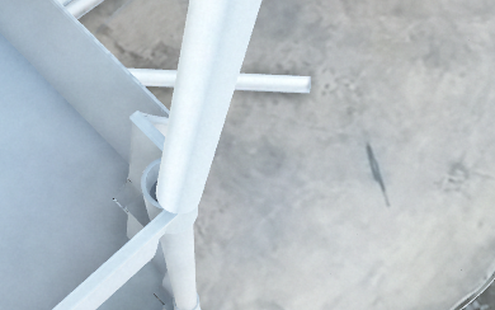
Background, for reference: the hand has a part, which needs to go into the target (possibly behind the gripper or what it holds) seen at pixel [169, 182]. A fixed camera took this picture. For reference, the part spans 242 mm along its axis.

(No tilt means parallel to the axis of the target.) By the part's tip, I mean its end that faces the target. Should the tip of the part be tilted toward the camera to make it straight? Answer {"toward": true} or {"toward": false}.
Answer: {"toward": false}
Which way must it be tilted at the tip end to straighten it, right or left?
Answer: right
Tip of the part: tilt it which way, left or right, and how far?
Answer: 10° to the right
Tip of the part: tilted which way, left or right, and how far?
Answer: 10° to the left
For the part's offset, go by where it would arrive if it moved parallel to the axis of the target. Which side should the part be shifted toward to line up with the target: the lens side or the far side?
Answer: the far side
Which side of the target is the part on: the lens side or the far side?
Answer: the lens side
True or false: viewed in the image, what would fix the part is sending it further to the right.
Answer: False
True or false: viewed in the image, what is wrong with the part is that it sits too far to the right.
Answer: True
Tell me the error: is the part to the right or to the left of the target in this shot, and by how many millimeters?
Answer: To the right, 2.4 millimeters
